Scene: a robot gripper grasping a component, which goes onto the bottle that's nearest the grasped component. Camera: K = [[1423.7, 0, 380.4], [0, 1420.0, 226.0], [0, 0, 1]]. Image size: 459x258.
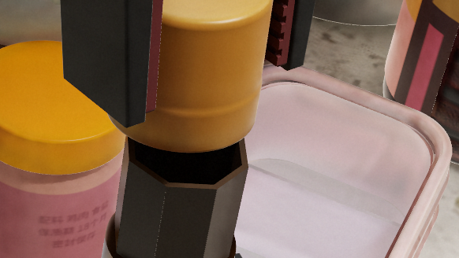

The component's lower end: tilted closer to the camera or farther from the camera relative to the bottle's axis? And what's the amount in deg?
6 degrees closer

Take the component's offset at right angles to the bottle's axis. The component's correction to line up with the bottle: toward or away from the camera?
Toward

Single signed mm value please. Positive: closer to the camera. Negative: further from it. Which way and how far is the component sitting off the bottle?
-3
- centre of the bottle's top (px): [187, 146]
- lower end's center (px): [181, 110]
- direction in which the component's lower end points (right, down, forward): [-0.16, 0.78, 0.60]
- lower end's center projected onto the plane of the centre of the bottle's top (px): [177, 135]
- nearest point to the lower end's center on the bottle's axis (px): [191, 121]
